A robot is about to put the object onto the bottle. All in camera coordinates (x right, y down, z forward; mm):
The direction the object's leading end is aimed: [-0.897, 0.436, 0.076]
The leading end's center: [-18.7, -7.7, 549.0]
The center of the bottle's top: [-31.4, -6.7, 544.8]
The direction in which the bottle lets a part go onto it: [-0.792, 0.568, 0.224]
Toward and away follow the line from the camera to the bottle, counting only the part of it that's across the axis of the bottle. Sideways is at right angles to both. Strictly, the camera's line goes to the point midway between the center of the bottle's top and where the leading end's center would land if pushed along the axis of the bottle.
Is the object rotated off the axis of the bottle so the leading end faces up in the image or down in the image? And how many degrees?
up, 10°
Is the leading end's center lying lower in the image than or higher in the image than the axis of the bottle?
lower
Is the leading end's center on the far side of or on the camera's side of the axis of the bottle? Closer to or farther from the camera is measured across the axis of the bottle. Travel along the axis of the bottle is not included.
far side
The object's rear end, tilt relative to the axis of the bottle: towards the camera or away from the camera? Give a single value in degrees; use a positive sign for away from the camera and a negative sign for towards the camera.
8
